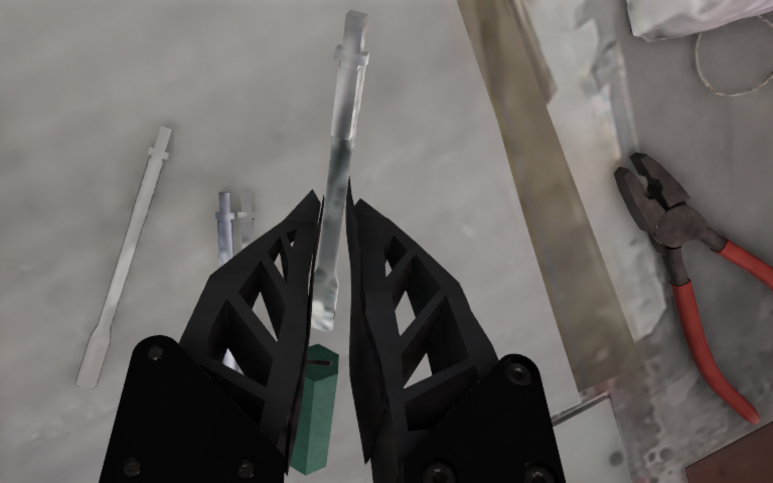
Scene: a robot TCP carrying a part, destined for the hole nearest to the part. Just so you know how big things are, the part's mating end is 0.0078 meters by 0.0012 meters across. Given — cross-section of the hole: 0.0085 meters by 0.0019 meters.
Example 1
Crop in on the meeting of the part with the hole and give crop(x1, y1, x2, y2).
crop(200, 220, 380, 400)
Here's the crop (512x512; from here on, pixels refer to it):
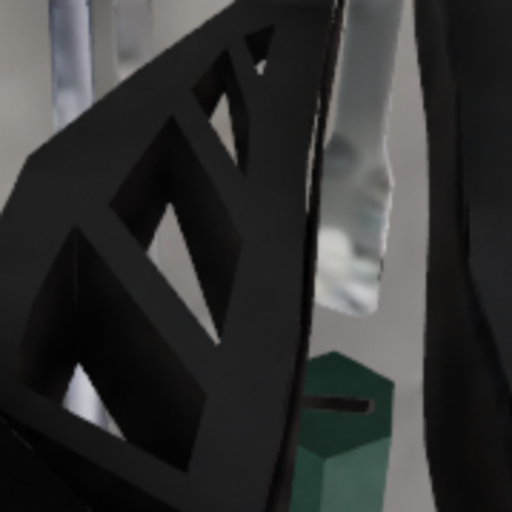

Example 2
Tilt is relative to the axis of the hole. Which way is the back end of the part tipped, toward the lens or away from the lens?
Toward the lens

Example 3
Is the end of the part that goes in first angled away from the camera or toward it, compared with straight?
away

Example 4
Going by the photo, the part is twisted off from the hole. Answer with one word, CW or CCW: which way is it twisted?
CW

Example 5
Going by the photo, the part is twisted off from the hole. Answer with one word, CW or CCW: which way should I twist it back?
CCW

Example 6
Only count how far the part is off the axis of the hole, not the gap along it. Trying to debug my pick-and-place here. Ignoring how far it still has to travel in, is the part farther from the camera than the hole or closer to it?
Closer
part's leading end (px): (337, 308)
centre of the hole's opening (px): (330, 403)
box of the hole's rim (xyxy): [291, 393, 368, 412]
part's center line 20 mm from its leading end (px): (355, 168)
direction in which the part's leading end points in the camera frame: [-0.15, 0.75, 0.64]
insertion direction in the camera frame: [-0.13, 0.78, 0.62]
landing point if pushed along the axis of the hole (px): (325, 431)
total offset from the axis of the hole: 4 mm
